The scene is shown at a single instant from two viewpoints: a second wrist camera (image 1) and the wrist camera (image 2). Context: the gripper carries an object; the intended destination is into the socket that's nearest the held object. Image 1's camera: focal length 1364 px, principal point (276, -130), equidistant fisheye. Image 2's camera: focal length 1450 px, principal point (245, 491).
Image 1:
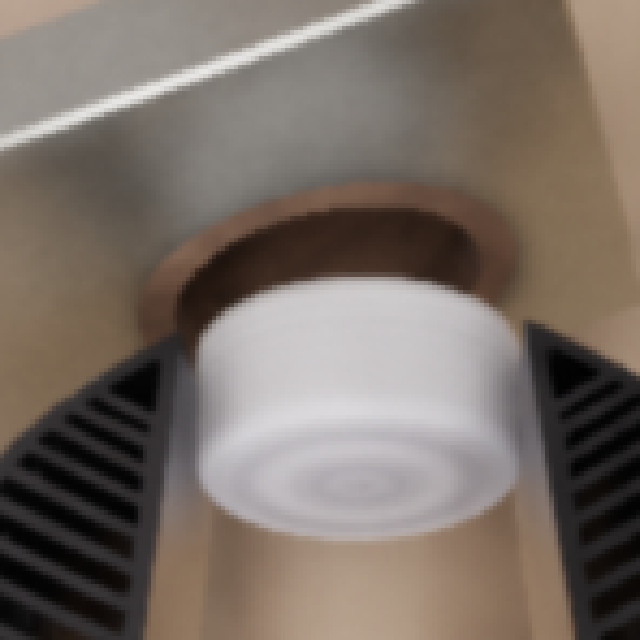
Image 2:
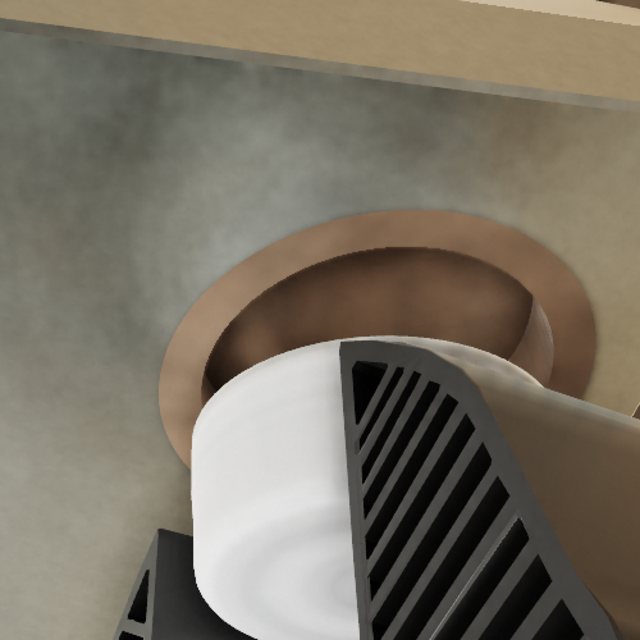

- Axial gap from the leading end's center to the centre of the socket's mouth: 9.2 mm
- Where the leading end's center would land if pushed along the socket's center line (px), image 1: (339, 282)
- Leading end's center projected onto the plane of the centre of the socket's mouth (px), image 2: (359, 369)
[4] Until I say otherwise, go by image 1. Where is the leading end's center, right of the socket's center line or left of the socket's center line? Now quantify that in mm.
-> Right, 1.2 mm
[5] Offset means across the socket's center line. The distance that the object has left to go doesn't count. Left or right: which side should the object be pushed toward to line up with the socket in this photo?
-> left
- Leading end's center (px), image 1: (357, 360)
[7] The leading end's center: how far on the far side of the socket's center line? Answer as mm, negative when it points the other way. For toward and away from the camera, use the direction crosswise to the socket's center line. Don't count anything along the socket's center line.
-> -2.5
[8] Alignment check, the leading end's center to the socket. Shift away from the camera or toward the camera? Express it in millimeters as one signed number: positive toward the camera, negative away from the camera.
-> -2.5
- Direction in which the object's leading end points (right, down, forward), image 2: [0.01, -0.86, 0.52]
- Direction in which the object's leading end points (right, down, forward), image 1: [0.02, -0.64, 0.77]
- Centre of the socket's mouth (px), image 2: (377, 384)
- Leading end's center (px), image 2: (375, 446)
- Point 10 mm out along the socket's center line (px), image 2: (396, 467)
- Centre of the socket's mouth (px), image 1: (330, 297)
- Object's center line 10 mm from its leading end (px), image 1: (358, 451)
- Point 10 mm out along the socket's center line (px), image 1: (349, 380)
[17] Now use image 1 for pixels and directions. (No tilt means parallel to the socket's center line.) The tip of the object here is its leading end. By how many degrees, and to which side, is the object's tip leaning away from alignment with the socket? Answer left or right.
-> 11 degrees, right
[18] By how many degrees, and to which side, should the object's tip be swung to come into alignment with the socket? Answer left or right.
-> 11 degrees, left
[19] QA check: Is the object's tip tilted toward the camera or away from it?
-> The tip is tilted 2° away from the camera.
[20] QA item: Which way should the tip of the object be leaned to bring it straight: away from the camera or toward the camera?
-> The tip should be leaned 2° toward the camera.
